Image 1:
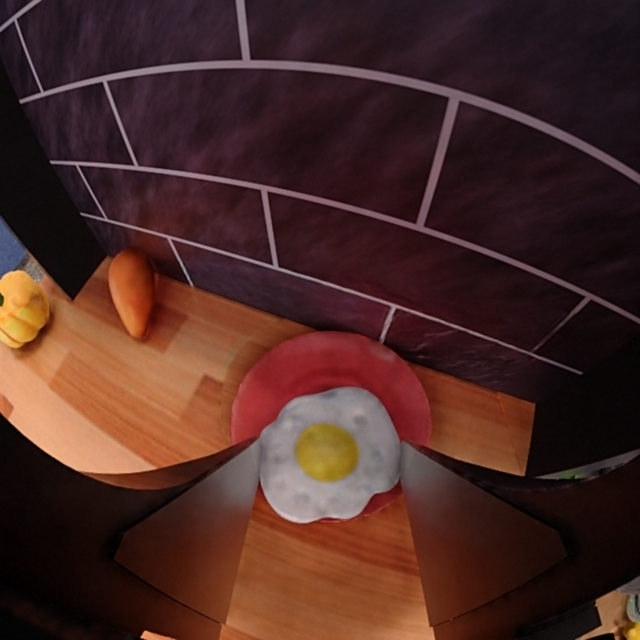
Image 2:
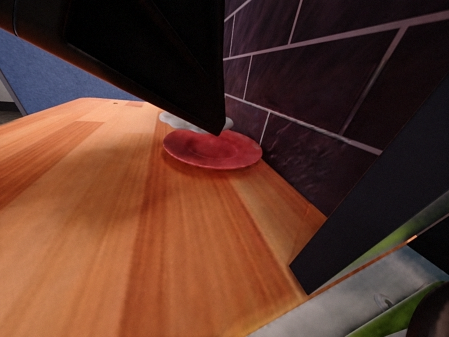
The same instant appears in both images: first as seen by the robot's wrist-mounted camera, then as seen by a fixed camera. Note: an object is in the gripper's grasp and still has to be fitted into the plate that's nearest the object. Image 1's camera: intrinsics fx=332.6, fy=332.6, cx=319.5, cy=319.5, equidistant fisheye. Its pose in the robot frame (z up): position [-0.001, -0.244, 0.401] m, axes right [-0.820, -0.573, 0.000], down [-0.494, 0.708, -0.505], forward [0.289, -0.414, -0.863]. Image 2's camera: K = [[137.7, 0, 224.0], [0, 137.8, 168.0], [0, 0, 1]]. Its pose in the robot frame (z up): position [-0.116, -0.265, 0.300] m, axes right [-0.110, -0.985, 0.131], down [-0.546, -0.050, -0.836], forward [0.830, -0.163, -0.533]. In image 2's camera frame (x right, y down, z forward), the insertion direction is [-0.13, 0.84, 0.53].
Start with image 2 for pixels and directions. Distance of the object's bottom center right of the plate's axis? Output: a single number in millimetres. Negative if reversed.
-16.5
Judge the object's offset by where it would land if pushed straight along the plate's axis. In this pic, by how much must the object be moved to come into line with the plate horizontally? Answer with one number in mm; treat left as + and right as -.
-16.5 mm
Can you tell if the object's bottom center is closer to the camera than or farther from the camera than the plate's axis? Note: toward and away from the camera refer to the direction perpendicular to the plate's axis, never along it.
Closer
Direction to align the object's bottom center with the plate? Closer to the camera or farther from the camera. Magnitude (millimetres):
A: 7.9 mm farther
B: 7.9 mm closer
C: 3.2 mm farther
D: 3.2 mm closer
A
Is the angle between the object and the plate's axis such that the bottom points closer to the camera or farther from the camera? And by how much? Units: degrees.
0 degrees
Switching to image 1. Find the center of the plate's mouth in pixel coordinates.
(334, 421)
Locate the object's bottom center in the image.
(328, 454)
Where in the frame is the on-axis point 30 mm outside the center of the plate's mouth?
(337, 404)
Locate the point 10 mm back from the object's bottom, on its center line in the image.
(328, 451)
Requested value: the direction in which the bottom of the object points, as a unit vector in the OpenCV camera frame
[0.00, 0.49, 0.87]
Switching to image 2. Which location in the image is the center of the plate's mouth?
(214, 142)
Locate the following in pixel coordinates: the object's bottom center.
(197, 123)
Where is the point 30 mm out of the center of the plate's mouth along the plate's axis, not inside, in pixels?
(217, 110)
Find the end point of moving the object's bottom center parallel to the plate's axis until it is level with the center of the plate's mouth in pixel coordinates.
(197, 144)
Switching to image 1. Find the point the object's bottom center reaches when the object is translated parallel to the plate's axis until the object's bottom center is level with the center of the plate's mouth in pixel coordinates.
(327, 459)
